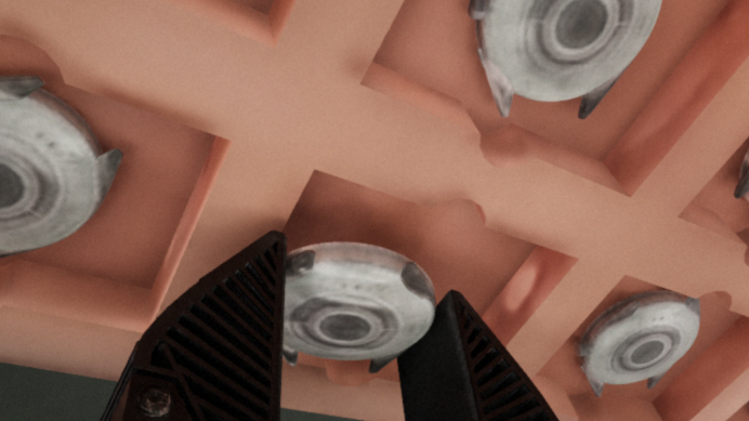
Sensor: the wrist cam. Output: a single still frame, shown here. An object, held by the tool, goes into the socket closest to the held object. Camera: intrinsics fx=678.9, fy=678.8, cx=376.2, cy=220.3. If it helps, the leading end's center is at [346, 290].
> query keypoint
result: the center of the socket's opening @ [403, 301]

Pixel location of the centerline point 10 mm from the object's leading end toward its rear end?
[344, 326]
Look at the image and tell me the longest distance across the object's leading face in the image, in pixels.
174 px
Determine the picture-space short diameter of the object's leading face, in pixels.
97 px
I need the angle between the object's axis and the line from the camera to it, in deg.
56°
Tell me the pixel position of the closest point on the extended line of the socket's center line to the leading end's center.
[410, 322]
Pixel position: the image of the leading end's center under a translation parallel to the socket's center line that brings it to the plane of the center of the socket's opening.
[341, 268]
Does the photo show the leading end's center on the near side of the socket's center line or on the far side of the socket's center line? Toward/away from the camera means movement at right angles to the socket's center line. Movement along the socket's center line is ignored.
near side
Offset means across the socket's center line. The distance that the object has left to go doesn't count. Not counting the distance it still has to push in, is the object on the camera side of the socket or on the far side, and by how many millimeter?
On the camera side, 18.0 mm.
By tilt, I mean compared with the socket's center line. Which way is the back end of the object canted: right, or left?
It's canted left.
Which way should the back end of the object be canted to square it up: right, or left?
It should be canted right.
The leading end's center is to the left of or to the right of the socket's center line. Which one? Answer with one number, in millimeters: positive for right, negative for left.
-12.9
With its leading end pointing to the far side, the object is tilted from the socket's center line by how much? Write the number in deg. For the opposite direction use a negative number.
-9
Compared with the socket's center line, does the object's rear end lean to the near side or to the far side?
far side
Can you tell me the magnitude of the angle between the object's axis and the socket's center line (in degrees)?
17°
